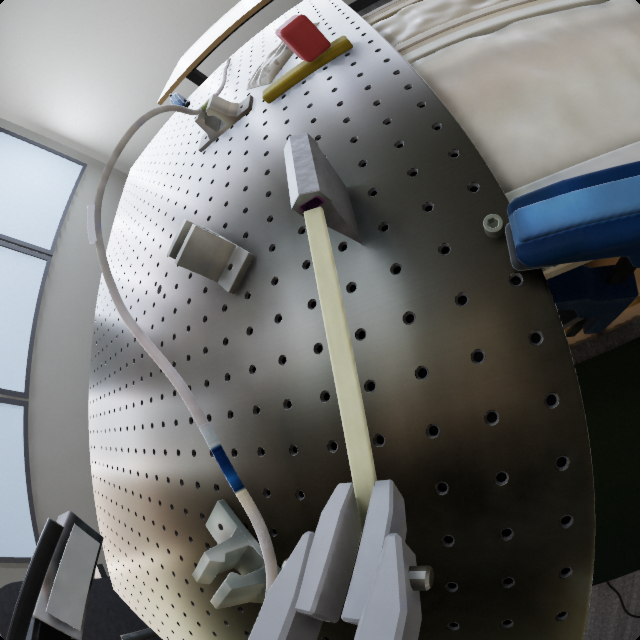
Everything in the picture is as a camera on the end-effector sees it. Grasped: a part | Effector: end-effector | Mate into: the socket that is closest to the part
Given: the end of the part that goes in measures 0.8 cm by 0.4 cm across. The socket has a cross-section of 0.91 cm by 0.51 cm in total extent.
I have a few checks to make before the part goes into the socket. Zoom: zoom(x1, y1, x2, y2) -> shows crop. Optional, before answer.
zoom(270, 160, 370, 260)
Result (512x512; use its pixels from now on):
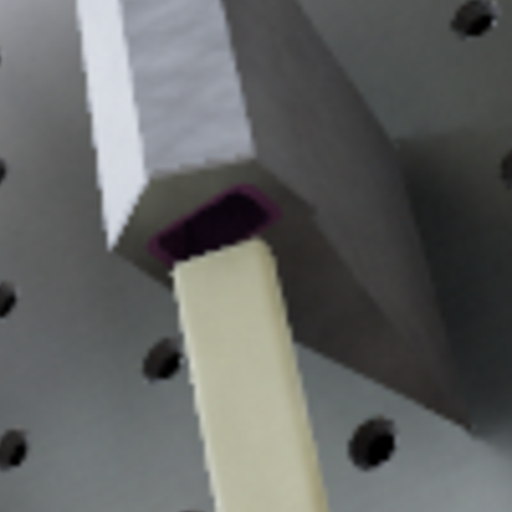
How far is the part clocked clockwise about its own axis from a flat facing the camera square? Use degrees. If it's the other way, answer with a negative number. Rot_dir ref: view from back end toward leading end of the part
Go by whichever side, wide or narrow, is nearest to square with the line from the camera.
-12
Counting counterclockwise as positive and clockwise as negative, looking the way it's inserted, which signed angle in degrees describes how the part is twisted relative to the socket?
-18°
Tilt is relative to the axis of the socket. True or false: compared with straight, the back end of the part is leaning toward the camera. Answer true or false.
false
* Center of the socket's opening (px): x=213, y=229
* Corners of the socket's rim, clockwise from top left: x=152, y=242, x=238, y=187, x=275, y=217, x=190, y=269
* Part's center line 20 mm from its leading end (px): x=264, y=466
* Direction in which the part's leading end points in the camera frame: [-0.17, -0.95, 0.27]
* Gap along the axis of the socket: 2.9 mm
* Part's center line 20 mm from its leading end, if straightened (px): x=257, y=455
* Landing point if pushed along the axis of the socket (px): x=217, y=233
